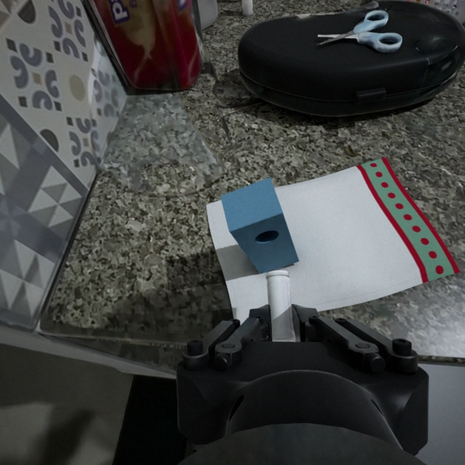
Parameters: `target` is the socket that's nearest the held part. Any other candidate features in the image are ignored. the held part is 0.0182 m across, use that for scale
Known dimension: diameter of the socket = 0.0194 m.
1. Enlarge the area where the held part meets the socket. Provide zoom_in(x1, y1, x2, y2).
zoom_in(180, 200, 360, 380)
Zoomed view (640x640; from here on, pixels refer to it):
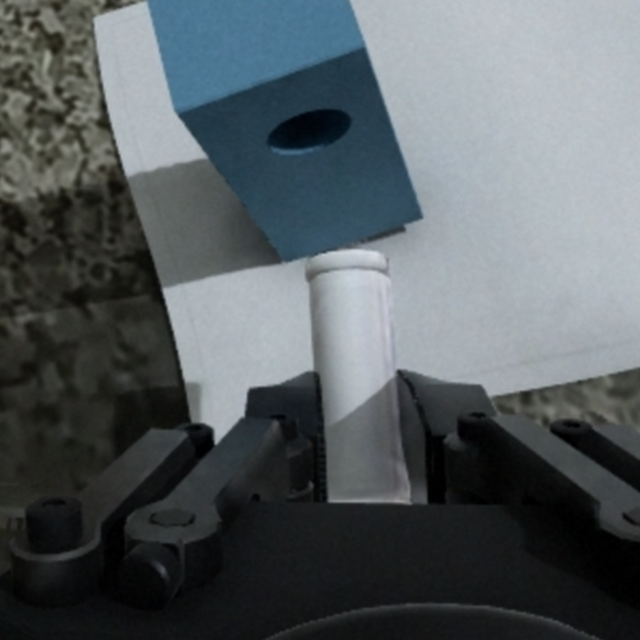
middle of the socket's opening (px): (309, 132)
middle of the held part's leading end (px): (347, 262)
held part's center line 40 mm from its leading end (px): (362, 455)
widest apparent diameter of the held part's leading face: 86 px
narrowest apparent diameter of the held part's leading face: 25 px
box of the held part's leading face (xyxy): [304, 248, 390, 274]
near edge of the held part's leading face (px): (342, 249)
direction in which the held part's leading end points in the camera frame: [-0.01, -0.91, 0.42]
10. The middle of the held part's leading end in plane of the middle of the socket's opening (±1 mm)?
no
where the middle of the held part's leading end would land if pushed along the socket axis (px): (310, 145)
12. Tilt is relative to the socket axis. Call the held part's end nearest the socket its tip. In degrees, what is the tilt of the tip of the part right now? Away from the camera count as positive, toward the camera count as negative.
-3°
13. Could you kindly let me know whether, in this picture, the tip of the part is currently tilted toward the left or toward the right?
The tip is tilted toward the right.
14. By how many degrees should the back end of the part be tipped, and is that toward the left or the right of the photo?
13°, toward the right.
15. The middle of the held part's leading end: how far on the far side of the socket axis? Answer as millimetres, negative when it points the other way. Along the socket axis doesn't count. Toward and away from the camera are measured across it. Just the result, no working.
6.4
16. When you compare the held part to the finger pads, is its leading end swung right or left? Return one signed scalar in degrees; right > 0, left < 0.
-1
